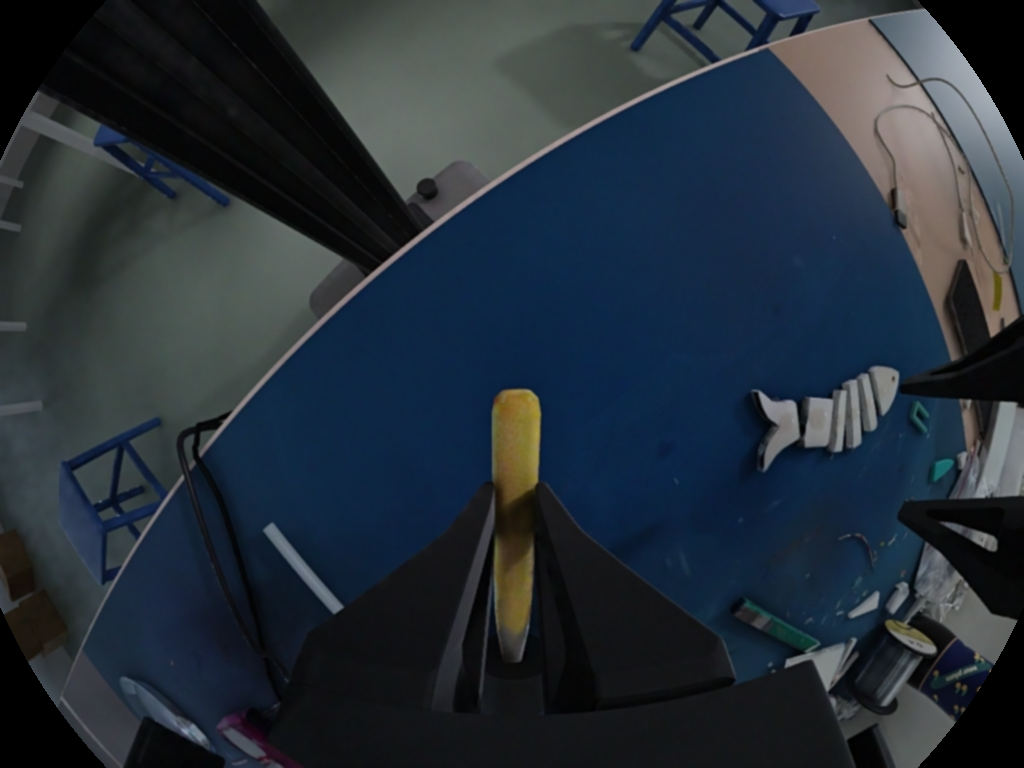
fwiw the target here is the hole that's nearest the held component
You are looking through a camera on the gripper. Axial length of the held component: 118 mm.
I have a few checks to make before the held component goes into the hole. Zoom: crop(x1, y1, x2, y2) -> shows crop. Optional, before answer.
crop(450, 580, 580, 710)
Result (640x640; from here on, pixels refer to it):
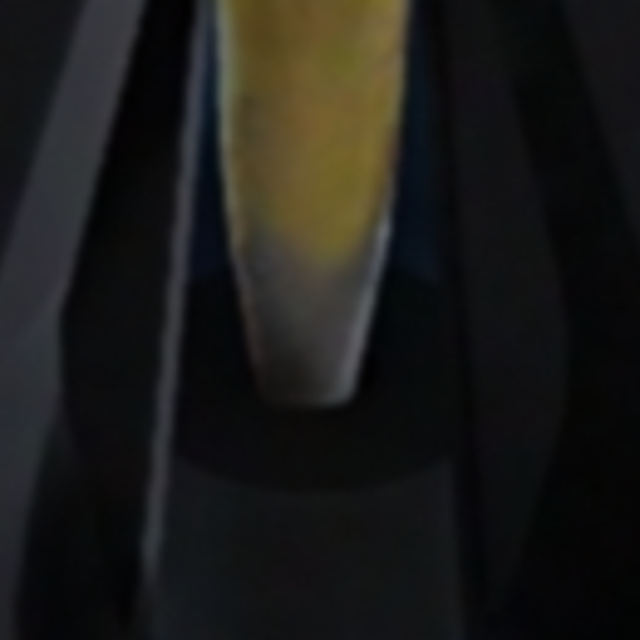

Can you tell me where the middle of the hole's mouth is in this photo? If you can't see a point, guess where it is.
[312, 366]

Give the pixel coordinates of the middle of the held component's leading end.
[305, 388]

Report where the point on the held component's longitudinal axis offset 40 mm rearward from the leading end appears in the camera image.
[310, 97]

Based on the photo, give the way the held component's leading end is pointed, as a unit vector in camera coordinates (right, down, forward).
[-0.01, 0.96, 0.27]

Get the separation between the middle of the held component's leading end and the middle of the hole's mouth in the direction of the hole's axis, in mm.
1.6 mm

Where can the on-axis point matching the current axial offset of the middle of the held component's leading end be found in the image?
[312, 354]

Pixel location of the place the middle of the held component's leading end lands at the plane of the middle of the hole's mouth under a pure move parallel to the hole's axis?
[305, 400]

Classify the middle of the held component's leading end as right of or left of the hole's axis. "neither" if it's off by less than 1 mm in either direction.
neither

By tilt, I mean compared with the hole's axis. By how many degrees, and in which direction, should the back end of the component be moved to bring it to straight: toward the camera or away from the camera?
12.1°, away from the camera

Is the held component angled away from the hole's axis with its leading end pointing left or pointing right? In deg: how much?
left, 0.1°

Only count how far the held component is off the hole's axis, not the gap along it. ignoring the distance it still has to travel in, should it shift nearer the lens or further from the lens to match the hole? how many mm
further from the lens, 4.6 mm

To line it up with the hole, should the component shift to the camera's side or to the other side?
the other side
